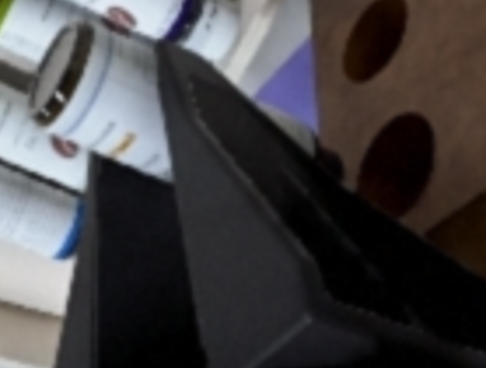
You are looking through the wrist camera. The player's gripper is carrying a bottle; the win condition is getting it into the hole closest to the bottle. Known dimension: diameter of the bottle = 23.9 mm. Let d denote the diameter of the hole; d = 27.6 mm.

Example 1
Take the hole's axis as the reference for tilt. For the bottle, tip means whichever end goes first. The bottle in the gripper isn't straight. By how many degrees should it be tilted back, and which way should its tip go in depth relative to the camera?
5°, tip toward the camera
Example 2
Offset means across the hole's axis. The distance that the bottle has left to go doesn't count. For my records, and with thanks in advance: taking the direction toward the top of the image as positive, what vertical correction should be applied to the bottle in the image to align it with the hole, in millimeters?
+11.6 mm
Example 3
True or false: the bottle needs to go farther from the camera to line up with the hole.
False
